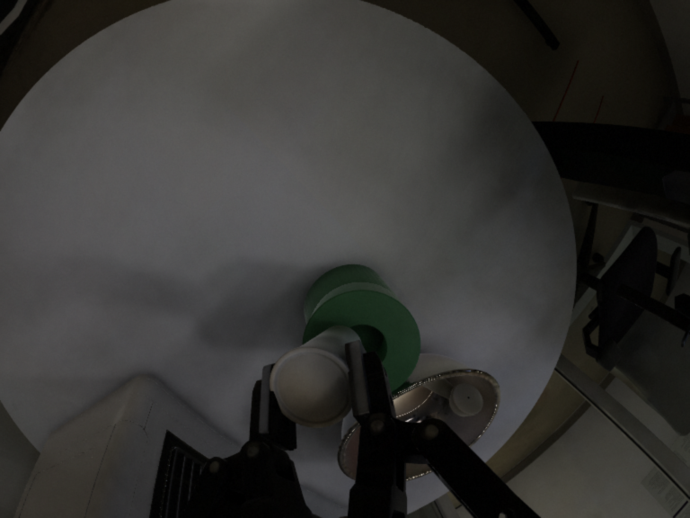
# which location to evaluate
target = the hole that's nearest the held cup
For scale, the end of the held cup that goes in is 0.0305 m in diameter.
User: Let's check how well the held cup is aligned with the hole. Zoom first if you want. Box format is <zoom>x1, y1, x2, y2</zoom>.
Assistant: <zoom>240, 260, 420, 440</zoom>
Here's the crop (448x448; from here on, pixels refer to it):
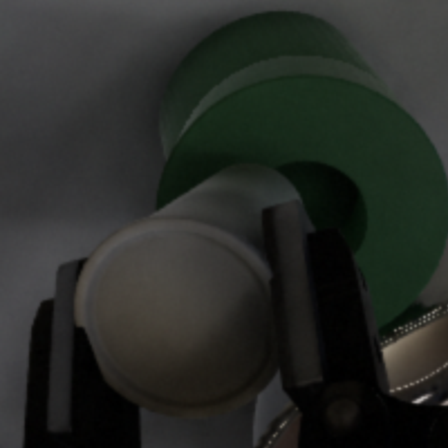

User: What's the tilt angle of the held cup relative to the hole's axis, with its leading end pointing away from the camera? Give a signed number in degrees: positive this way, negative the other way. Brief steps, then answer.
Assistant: Leading end at [250, 216]
50 mm back along its center line: [211, 274]
If it were straight, that would be at [241, 300]
The difference has a component of 25.0 px closer to the camera
At about 4.47 px/mm, that's 25.0 / 4.47 = 5.6 mm
Its rear end leans asin(5.6 / 50) = 6° that way, so its leading end points farther from the camera
So: 6

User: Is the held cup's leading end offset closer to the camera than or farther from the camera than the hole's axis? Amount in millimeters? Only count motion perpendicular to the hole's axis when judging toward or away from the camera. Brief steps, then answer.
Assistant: Leading end at [250, 216], hole at [304, 221]
Gap along the axis ≈ 3.4 mm
Pushed straight in, it lands at [250, 211]
Its miss has a component of 9.7 px closer to the camera
Scale that way ≈ 3.51 px/mm
Offset = 9.7 / 3.51 = 2.8 mm
So: Closer, 2.8 mm
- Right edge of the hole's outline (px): [367, 220]
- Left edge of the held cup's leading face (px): [196, 214]
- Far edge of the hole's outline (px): [303, 279]
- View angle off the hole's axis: 21 degrees
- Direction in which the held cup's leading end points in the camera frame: [0.14, 0.05, 0.99]
